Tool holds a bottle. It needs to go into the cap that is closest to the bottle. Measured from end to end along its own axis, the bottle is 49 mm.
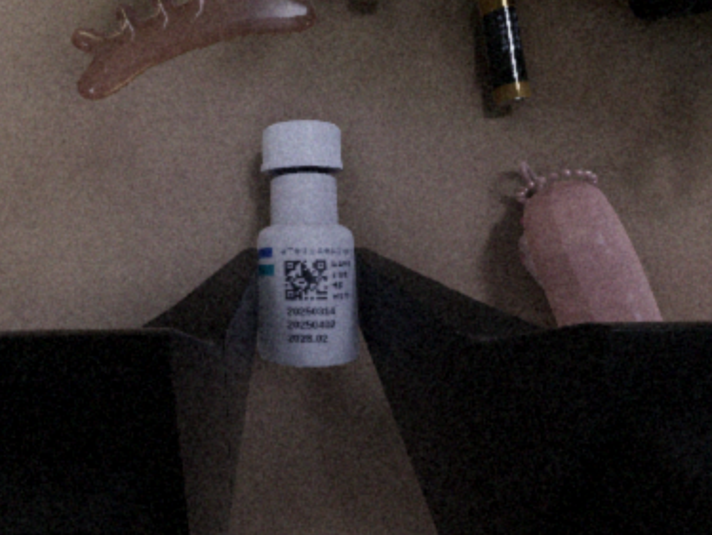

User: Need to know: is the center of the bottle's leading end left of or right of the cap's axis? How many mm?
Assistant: 0.4 mm right
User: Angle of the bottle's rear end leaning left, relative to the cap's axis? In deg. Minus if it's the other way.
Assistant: -0.6
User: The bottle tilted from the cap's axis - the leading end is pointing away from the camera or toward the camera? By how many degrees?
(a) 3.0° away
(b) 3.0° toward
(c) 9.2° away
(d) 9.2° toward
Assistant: c
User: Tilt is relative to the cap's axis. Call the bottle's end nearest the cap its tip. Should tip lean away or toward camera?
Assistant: toward
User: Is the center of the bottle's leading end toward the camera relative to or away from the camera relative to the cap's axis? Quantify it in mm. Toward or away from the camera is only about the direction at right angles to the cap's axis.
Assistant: Can't tell exactly from this view: somewhere between 10.0 mm toward and 9.0 mm away. I'd look again from closer, or from another side.
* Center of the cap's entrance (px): (301, 171)
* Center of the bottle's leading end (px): (303, 181)
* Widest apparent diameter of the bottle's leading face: 65 px
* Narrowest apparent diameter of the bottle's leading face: 17 px
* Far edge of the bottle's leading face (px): (303, 189)
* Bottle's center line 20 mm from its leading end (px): (305, 250)
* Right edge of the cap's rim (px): (336, 170)
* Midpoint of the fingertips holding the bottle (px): (296, 265)
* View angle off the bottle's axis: 74.8°
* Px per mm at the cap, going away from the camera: 0.4
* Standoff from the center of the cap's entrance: 3.6 mm
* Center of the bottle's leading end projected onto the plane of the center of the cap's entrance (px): (302, 169)
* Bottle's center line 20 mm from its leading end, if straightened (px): (304, 250)
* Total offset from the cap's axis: 4.6 mm
